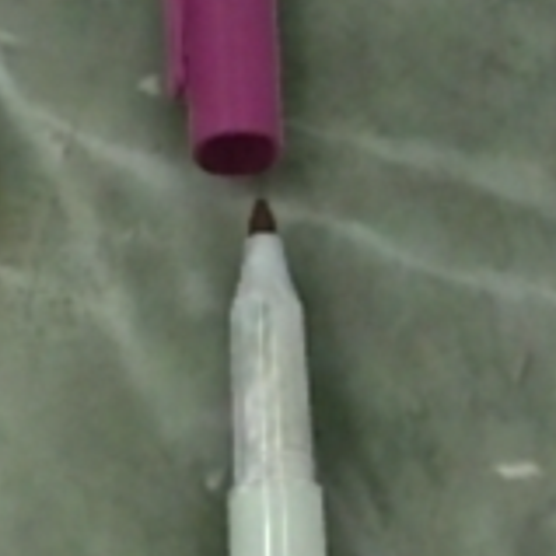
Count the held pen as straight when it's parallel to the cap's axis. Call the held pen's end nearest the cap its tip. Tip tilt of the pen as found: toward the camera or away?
As found, the tip is tilted 4° away from the camera.
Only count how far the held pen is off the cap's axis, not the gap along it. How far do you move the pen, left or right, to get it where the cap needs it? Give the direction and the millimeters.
2 mm left
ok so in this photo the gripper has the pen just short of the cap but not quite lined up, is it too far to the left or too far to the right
too far to the right
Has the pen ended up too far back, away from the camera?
No
